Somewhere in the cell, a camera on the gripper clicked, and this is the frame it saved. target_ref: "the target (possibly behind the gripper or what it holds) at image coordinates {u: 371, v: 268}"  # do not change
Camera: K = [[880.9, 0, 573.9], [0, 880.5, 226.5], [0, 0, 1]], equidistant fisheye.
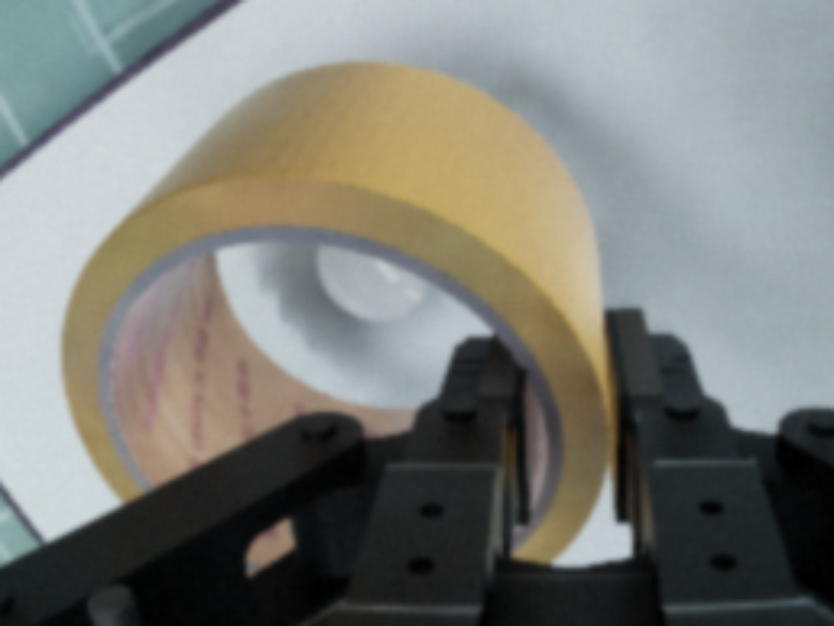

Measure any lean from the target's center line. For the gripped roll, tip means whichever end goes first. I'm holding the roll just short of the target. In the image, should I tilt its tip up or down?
Down

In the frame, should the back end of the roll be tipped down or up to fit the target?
up

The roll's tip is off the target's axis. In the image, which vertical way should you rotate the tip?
Down

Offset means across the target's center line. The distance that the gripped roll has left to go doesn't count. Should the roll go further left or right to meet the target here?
left

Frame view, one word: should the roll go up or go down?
down

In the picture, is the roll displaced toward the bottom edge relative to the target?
No
